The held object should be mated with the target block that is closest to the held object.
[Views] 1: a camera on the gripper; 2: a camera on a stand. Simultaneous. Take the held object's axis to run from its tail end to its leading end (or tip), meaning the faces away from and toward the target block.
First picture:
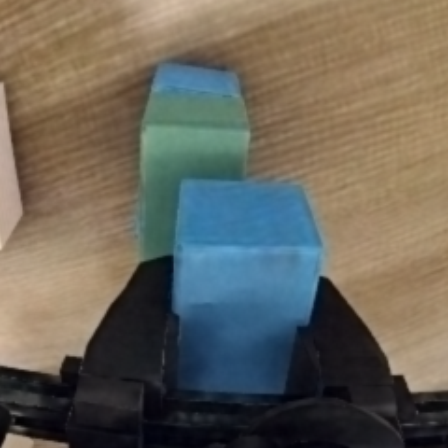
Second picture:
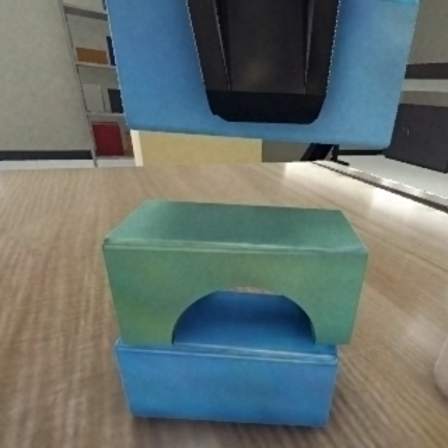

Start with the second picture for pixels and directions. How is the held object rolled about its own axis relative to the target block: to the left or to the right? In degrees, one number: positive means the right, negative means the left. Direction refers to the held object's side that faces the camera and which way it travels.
0.2
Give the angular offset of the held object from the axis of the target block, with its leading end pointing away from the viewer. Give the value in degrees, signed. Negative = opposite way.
0.3
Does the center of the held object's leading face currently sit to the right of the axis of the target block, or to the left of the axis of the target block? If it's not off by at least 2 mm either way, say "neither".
right
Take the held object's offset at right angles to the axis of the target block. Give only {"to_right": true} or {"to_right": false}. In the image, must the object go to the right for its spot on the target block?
{"to_right": false}
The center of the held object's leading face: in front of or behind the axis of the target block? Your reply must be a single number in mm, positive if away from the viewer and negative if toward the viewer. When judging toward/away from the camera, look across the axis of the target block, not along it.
12.3
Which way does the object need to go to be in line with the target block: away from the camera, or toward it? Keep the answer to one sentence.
It needs to go toward the camera.
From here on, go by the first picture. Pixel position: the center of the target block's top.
(189, 224)
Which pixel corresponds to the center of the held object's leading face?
(231, 283)
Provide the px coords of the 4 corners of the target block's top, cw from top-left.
(140, 122), (251, 130), (230, 308), (137, 301)
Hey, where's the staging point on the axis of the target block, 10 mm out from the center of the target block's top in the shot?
(187, 243)
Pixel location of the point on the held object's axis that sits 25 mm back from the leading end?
(233, 348)
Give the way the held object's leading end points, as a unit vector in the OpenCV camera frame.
[0.03, -0.36, 0.93]
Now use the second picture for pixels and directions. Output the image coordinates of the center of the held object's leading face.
(263, 133)
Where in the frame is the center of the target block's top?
(244, 221)
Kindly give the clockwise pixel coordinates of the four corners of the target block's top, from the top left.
(94, 240), (145, 198), (342, 208), (372, 251)
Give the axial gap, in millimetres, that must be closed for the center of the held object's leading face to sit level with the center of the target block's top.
21.5 mm
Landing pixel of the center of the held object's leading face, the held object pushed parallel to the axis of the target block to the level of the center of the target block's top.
(261, 206)
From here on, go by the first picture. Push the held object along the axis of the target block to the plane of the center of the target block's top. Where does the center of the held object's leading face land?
(230, 239)
